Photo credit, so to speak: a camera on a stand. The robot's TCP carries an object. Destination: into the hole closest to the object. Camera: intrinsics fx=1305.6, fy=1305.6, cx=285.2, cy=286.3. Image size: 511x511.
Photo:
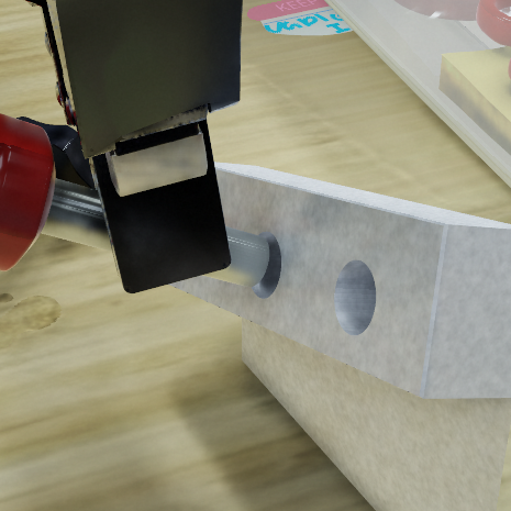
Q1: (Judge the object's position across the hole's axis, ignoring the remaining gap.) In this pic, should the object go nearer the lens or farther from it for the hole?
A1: Farther
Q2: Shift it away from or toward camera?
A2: Away
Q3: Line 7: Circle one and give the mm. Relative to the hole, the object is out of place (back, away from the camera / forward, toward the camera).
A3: Forward, toward the camera, 0.7 mm
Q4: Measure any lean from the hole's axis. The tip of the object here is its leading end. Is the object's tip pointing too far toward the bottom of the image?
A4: Yes
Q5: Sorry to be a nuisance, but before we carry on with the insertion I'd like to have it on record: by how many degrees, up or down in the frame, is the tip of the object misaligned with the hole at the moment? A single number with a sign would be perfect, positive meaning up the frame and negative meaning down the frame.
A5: -11°
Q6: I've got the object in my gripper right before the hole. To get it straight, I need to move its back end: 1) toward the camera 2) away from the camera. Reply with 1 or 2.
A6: 1
